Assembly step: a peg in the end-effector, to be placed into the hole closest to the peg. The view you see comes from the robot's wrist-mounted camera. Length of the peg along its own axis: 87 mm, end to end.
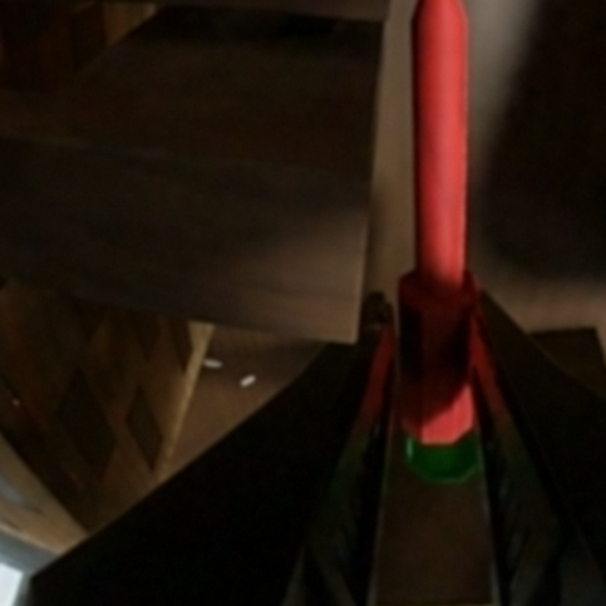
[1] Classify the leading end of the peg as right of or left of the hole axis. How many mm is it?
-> left, 2 mm
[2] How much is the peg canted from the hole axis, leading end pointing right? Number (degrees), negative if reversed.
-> 0
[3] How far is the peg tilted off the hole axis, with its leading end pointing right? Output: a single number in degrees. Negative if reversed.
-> 0
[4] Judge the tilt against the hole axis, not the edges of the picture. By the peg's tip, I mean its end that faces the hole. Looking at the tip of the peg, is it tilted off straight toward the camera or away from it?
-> Toward
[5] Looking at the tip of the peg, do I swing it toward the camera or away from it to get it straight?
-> Away
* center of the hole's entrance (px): (444, 447)
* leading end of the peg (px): (436, 419)
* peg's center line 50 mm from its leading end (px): (438, 210)
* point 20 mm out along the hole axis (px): (447, 402)
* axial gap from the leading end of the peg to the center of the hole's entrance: 13 mm
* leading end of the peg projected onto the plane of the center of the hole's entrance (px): (435, 448)
